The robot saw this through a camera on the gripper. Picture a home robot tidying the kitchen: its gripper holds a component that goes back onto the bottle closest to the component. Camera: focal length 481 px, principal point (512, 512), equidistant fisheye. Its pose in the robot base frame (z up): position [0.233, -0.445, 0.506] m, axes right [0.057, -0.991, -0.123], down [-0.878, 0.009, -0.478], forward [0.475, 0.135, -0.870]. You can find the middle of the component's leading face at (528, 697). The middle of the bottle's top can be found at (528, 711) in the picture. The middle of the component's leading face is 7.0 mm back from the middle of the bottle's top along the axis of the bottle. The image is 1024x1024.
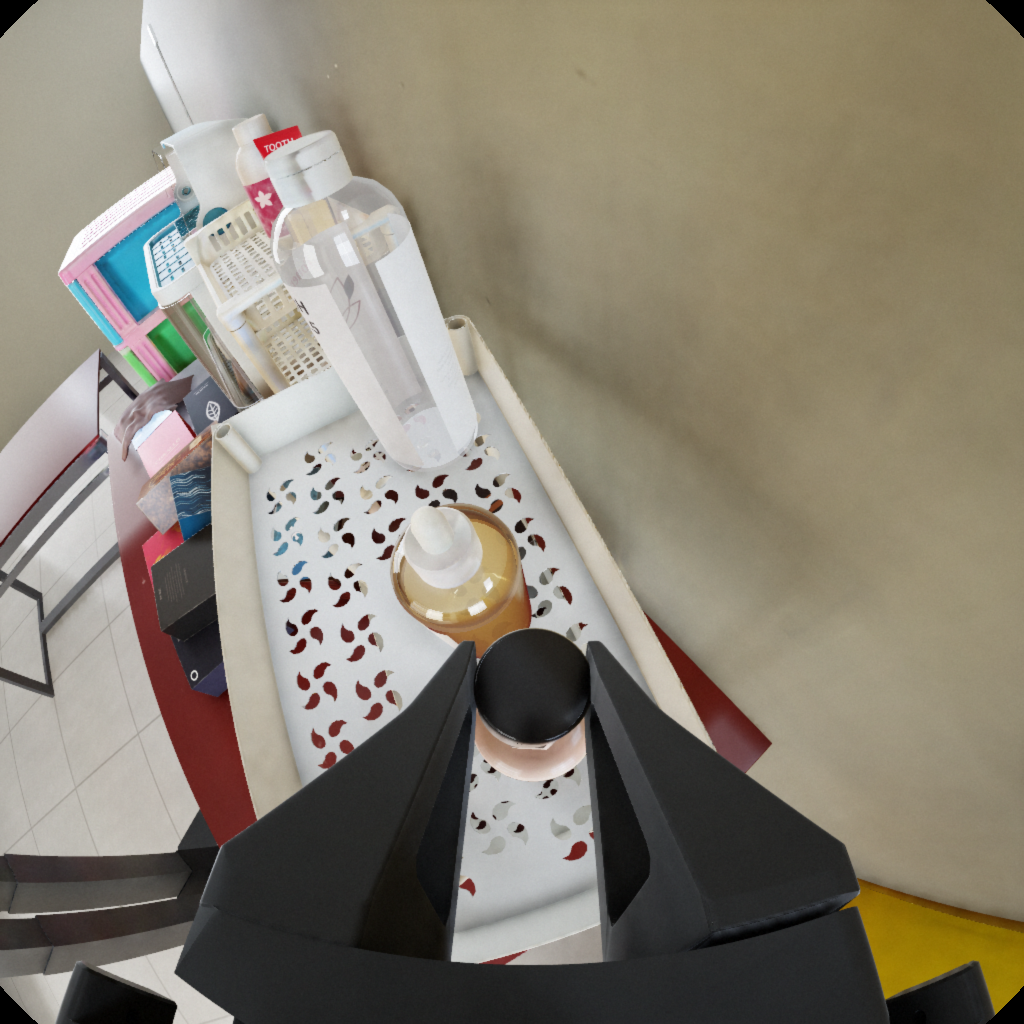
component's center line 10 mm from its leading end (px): (528, 691)
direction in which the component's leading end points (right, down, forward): [0.02, 0.49, 0.87]
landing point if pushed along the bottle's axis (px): (530, 700)
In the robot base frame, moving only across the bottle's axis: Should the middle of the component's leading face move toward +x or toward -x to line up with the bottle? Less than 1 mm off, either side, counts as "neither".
-x
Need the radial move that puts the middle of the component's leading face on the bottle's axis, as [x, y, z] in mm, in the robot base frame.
[-3.0, 0.4, 0.0]
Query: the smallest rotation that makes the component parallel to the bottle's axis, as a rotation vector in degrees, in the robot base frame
[-6, -1, 0]
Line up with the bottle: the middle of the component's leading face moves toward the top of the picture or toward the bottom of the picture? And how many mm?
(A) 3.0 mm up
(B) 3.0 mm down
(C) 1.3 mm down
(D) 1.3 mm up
B
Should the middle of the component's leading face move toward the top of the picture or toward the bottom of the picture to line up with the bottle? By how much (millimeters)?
down, 3.0 mm
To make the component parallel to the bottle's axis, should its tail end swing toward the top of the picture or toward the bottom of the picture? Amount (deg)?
down, 1 degree
